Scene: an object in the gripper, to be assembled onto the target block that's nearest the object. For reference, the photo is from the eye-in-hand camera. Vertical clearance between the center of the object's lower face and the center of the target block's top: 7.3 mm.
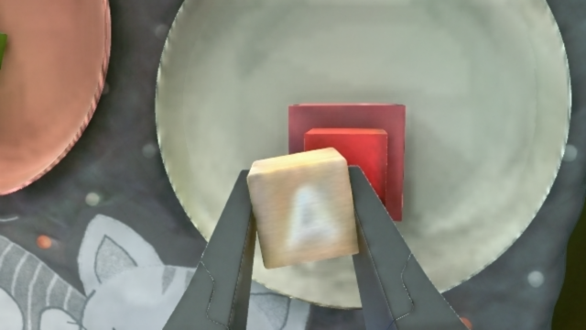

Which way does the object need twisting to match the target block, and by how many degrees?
Clockwise, 9°
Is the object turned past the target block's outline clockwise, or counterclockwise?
counterclockwise
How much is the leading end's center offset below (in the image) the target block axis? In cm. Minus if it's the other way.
0.60
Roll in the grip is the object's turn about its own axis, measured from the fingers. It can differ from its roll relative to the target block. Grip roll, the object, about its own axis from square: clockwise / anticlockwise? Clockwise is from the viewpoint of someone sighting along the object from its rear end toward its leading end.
Anticlockwise
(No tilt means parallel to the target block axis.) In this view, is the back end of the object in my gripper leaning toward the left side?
No
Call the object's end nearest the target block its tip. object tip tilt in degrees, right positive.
-10
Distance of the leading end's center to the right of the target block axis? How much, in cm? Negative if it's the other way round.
-1.54
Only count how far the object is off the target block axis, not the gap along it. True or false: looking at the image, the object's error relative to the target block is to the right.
False
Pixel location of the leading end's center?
(300, 193)
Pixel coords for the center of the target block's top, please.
(344, 174)
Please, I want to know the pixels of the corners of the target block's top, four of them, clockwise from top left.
(303, 133), (388, 133), (385, 215), (303, 213)
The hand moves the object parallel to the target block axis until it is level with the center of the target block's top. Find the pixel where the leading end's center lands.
(302, 189)
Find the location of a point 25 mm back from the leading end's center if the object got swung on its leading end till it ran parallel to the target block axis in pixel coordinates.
(289, 212)
